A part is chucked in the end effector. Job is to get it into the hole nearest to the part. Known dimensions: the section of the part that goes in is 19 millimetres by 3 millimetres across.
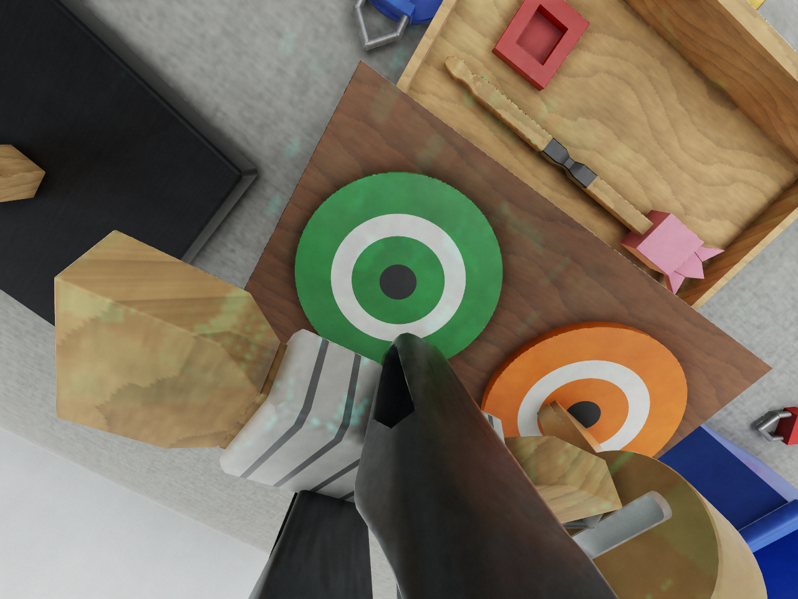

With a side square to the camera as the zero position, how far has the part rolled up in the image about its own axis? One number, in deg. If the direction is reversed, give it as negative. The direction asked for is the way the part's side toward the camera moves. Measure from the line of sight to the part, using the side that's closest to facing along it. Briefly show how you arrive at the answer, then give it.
Across its leading end, its midline runs from x=590, y=513 to x=595, y=529
Square to the camera, that would run from x=593, y=513 to x=592, y=529
So it's rolled about 28° up in the image
=> 28
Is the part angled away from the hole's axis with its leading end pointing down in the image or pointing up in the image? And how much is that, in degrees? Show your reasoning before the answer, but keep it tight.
Leading end at x=592, y=521
50 mm back along its center line: x=400, y=452
If it were straight, that would be at x=426, y=386
The difference has a component of 64.7 px down in the image
At about 6.03 px/mm, that's 64.7 / 6.03 = 10.7 mm
Its back end leans asin(10.7 / 50) = 12° that way, so its leading end points up in the image
=> up, 12°
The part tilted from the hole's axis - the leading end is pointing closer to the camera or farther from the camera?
farther
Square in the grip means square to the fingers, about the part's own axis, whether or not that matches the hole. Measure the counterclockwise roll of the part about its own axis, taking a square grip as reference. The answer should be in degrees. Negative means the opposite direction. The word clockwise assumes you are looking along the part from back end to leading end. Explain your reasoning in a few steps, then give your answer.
Across its leading end, its midline runs from x=590, y=513 to x=595, y=529
Square in the fingers, that would run from x=588, y=514 to x=597, y=528
So it's rolled about 18° clockwise
=> -18
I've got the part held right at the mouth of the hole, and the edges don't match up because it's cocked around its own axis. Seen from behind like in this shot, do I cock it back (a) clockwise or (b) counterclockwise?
b
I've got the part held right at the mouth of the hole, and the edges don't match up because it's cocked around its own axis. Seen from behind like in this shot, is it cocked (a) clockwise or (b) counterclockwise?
a
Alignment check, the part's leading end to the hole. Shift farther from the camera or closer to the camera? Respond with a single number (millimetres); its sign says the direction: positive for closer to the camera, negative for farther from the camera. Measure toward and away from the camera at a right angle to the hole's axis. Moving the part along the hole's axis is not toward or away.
2.6
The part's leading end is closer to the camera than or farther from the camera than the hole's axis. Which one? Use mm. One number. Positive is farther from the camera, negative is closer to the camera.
2.6
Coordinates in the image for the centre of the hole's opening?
x=613, y=529
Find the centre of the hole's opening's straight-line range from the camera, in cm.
9.7 cm
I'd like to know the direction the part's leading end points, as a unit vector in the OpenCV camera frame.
[0.82, 0.45, 0.35]
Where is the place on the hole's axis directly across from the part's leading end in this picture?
x=607, y=524
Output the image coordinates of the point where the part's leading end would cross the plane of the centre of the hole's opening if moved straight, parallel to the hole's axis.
x=599, y=526
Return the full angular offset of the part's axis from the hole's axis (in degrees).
13°
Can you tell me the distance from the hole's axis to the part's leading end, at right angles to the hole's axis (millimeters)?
3.0 mm
